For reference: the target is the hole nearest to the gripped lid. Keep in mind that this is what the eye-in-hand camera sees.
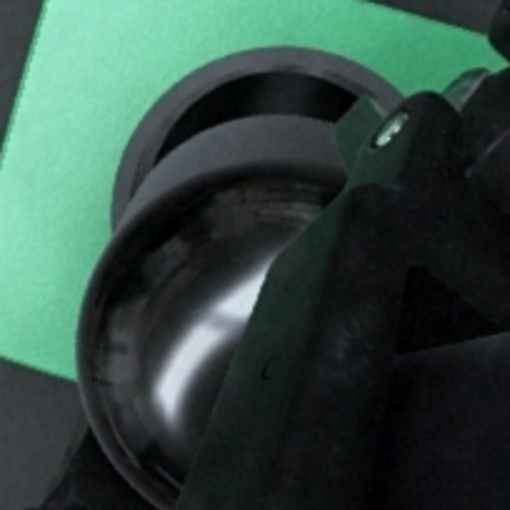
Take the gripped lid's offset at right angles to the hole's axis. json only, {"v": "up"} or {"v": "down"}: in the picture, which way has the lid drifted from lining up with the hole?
{"v": "down"}

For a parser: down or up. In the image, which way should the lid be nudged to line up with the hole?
up

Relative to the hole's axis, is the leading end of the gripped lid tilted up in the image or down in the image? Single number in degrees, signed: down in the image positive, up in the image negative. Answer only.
-8

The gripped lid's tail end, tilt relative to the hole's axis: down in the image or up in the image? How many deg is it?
Down, 8°

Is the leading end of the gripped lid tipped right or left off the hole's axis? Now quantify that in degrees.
Right, 1°

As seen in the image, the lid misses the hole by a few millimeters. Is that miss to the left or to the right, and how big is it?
To the left, 1.2 mm

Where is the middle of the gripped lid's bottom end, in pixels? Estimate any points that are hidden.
(277, 275)

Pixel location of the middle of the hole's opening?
(283, 218)

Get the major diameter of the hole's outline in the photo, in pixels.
308 px

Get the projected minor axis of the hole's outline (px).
302 px

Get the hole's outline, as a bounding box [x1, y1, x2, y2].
[128, 64, 436, 368]

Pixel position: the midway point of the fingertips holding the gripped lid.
(268, 289)

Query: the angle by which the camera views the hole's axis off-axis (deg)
7°

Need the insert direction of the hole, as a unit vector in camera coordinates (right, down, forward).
[-0.04, 0.09, 0.99]

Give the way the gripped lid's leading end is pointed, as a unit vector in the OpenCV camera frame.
[-0.02, -0.05, 1.00]

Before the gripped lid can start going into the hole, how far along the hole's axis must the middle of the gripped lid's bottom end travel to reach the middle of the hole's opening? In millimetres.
Unclear from nearly end-on: about 1 to 19 mm. A look from the side would settle it.

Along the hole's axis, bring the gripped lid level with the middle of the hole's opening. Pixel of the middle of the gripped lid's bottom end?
(276, 264)

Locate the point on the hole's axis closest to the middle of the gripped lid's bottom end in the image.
(284, 226)
